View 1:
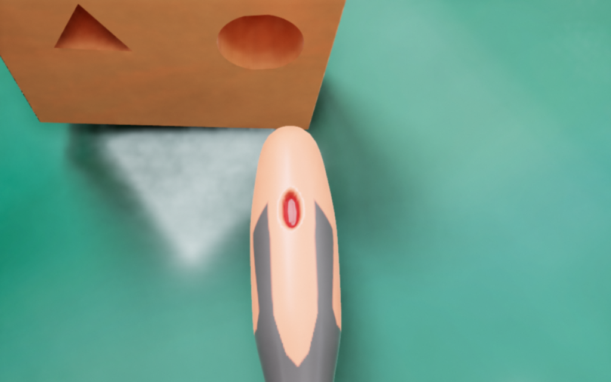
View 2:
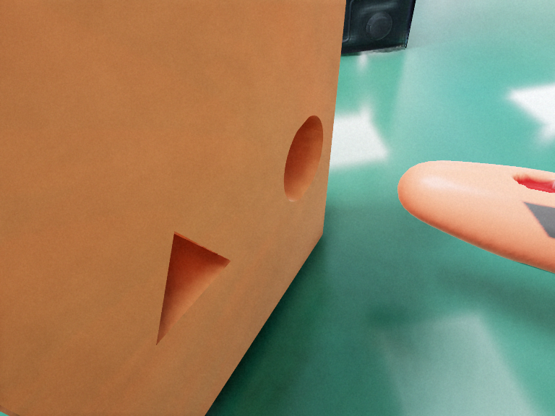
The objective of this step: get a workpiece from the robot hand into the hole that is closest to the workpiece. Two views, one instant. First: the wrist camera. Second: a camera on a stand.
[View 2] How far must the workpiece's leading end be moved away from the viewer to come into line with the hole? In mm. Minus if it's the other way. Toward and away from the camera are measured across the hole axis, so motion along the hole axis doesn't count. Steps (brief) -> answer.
View 2: leading end at [398, 182], hole at [305, 160]
View 1: leading end at [289, 129], hole at [260, 44]
Let g be the gap along the axis, d the offset away from view 2's camera, and s the offset downward in view 2
s ≈ -0.8 mm
In view 2 it looks 29.4 mm out along the axis: 0.93 g + 0.36 d = 29.4
In view 1 it looks 8.1 mm across the axis (right is positive): 0.79 d - 0.62 s = 8.1
Solving: g = 27.9 mm, d = 9.6 mm
So: -9.6
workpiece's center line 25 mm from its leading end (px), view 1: [292, 205]
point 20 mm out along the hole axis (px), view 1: [261, 98]
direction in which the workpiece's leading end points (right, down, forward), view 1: [-0.05, -0.92, 0.39]
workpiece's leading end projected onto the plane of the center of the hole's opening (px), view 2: [315, 160]
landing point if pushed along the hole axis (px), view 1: [285, 54]

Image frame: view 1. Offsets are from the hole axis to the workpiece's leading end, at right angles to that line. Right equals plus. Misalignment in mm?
8.0 mm
